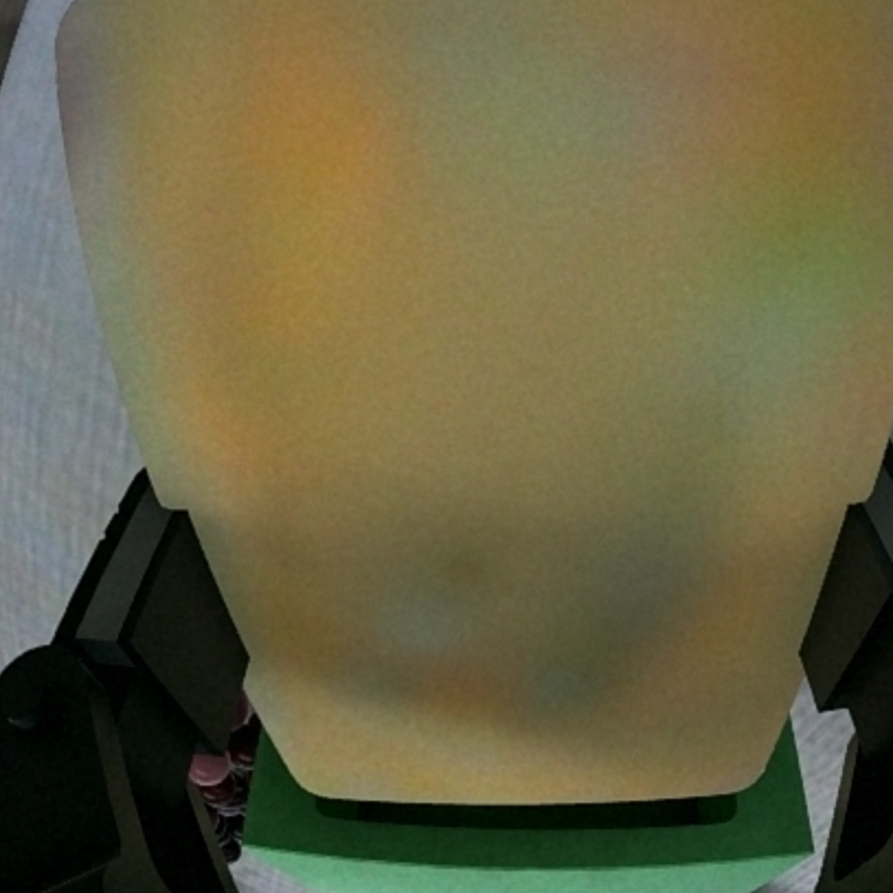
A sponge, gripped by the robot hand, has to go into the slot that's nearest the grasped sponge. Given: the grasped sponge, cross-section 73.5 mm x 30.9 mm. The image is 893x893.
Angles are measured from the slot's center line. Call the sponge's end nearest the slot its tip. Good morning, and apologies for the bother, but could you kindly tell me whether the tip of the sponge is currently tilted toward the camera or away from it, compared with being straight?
Toward
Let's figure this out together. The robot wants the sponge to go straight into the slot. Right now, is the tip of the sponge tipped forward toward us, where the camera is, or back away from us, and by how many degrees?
Forward toward us, 11 degrees.
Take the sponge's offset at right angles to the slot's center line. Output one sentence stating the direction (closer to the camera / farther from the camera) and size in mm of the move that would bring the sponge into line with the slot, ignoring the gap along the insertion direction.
Move it 2 mm farther from the camera.
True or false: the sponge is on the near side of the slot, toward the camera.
True
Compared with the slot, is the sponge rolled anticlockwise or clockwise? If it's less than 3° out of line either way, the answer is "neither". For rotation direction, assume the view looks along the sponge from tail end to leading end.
neither
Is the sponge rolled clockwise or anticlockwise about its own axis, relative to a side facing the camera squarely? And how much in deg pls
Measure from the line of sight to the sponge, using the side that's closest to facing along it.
4° clockwise
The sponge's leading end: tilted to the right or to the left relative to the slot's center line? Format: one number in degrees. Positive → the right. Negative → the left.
1
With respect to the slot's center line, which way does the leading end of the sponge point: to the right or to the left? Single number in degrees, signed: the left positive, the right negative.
-1
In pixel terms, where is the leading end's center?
[526, 728]
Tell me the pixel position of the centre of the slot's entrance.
[525, 742]
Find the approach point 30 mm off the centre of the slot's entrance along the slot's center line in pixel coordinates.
[522, 667]
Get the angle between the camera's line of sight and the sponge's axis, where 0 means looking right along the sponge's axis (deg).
34
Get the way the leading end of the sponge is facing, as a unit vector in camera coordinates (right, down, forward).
[-0.04, 0.79, 0.61]
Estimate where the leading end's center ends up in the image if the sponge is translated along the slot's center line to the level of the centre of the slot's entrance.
[527, 751]
